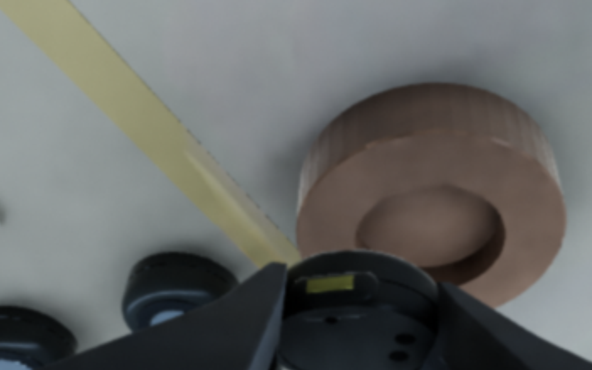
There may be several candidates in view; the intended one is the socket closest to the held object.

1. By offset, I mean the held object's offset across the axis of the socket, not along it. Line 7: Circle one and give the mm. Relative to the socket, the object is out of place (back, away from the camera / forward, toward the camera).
Forward, toward the camera, 16 mm

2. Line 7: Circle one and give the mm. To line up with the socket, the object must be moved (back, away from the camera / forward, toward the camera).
Back, away from the camera, 16 mm

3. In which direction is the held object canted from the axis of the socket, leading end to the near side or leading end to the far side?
near side

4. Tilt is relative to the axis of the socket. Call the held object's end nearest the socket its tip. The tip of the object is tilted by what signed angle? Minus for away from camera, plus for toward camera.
+9°

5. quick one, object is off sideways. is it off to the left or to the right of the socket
to the left
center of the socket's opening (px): (429,241)
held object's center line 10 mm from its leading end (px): (354,336)
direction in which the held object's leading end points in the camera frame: [0.06, -0.87, 0.48]
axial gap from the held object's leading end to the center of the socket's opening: 26 mm
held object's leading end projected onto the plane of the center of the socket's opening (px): (358,185)
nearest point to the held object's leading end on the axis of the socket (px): (435,339)
